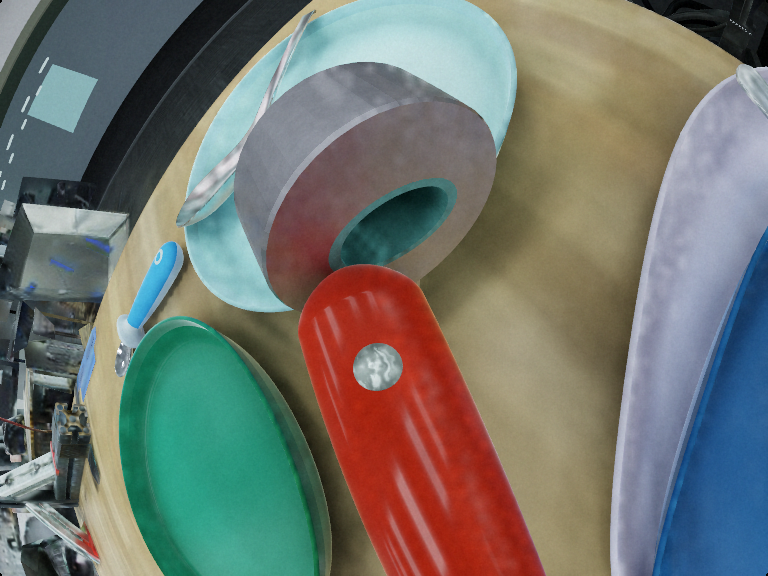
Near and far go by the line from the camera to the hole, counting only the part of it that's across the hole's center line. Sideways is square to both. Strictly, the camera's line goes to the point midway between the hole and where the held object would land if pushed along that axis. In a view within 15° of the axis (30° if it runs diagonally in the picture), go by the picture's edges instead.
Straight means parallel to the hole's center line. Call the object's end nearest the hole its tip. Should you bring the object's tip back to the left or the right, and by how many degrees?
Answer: The left, 10.8°
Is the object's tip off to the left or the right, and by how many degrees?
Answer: The right, 10.8°
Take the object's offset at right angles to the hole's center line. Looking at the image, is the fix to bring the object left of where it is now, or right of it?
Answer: The fix is to bring it right.
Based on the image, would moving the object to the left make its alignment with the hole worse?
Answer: Yes
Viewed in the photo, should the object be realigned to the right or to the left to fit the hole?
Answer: Right
